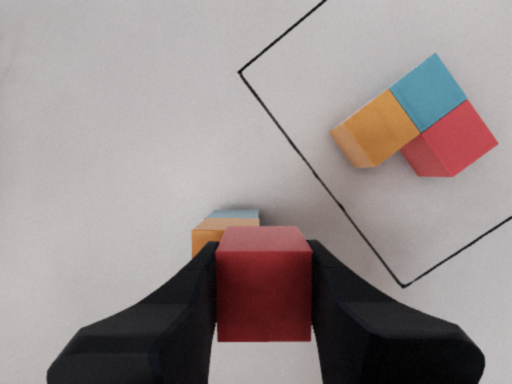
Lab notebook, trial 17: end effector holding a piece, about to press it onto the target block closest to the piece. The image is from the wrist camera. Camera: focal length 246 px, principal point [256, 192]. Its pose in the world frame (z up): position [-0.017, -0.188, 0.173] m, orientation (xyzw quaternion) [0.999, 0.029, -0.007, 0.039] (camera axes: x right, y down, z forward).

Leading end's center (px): [262, 259]
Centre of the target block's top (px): [224, 263]
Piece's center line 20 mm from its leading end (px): [263, 276]
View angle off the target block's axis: 22°
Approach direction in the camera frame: [0.02, -0.08, 1.00]
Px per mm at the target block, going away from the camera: 1.6
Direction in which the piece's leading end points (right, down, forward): [0.00, -0.12, 0.99]
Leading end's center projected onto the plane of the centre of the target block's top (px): [262, 257]
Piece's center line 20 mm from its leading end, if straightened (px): [262, 274]
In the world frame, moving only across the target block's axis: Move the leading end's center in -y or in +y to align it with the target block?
-y
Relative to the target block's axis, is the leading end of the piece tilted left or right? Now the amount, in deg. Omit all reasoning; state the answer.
1° left
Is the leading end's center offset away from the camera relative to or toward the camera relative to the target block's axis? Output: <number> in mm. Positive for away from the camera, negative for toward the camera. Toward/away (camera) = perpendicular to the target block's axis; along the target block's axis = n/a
-7.6
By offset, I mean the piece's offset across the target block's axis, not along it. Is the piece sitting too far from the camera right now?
No
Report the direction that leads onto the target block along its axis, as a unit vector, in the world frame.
[0.00, 0.00, -1.00]
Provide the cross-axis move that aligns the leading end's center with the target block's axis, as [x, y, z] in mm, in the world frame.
[-21.7, -4.9, 0.0]
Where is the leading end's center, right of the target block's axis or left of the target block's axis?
Right
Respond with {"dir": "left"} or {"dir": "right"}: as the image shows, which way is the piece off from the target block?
{"dir": "right"}
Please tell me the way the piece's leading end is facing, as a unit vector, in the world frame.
[-0.02, 0.05, -1.00]
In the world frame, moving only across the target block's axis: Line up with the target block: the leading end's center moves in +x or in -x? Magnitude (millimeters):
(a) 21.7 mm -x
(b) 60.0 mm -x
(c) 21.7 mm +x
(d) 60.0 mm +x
a
